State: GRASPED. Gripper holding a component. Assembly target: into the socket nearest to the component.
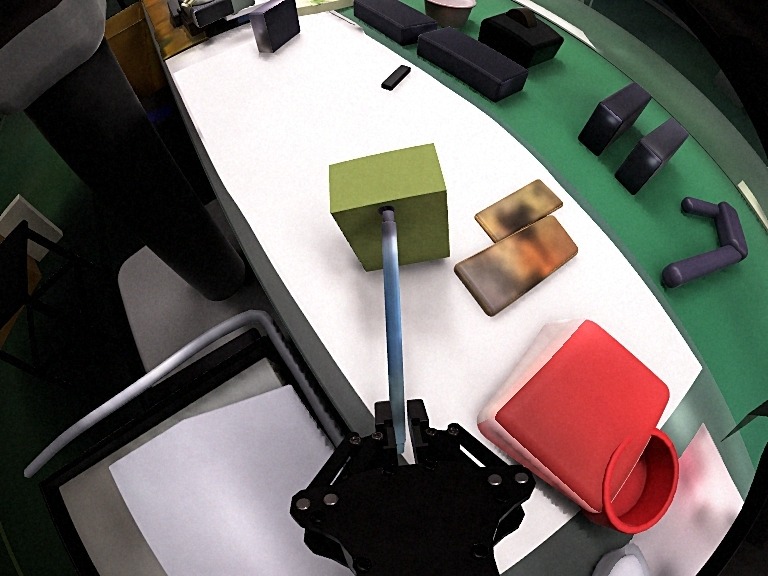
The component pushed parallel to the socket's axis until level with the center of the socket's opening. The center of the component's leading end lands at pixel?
(387, 207)

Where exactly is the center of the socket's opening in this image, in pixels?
(386, 210)

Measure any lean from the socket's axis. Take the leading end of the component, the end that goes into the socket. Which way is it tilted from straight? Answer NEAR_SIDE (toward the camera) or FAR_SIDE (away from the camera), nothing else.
NEAR_SIDE

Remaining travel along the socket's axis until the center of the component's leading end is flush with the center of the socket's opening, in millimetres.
3 mm

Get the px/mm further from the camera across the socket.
1.0

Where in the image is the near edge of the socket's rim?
(385, 205)

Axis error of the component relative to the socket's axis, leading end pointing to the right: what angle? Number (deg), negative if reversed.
4.9

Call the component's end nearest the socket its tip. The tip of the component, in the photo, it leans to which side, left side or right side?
right

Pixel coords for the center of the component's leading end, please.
(388, 211)

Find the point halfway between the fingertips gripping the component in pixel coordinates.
(398, 406)

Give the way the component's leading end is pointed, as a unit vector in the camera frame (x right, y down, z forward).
[-0.05, -1.00, 0.05]

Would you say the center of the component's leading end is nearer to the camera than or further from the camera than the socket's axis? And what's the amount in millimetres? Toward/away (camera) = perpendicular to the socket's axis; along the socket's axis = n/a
Nearer, 3 mm

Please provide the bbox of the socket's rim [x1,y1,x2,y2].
[378, 205, 394, 214]

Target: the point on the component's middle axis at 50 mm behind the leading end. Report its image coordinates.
(392, 305)

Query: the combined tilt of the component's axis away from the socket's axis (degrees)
19.4 deg
